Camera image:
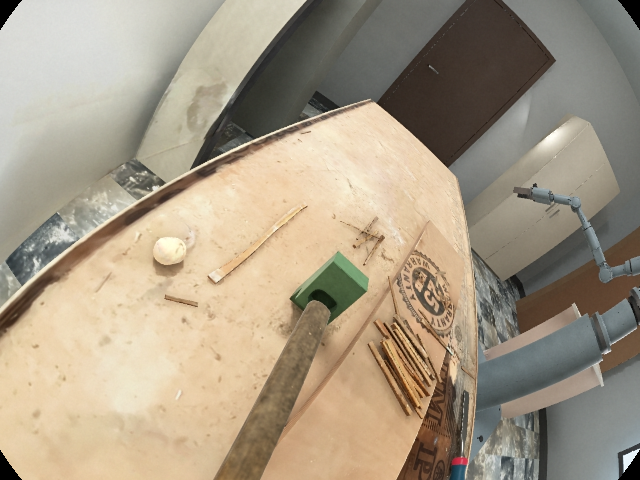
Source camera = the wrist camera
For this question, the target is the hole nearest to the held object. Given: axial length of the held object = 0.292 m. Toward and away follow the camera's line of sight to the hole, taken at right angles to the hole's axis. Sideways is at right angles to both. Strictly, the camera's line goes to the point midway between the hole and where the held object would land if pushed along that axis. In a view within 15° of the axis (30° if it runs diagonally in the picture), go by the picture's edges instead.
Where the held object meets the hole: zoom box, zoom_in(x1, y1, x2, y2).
zoom_in(260, 270, 390, 400)
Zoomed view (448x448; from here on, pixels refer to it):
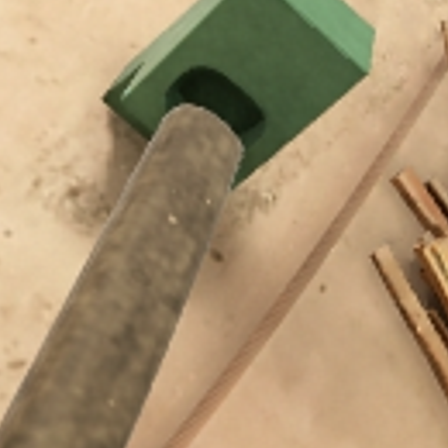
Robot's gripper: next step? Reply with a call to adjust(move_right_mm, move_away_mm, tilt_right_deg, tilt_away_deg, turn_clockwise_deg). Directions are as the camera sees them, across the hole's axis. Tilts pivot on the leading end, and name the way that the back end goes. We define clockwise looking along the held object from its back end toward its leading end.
adjust(0.3, -0.3, 0, -11, 0)
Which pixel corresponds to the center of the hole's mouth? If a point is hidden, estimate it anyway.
(214, 112)
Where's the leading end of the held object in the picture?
(205, 130)
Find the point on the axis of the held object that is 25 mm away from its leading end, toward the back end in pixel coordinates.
(178, 190)
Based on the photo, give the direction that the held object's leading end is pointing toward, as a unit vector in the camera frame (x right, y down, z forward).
[0.28, -0.44, 0.86]
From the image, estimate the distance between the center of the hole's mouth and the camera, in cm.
27.0 cm
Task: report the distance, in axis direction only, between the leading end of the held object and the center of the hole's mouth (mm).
10.2
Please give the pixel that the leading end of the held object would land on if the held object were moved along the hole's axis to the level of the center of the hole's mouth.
(213, 113)
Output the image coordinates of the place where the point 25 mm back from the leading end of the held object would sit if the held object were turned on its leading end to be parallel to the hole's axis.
(183, 178)
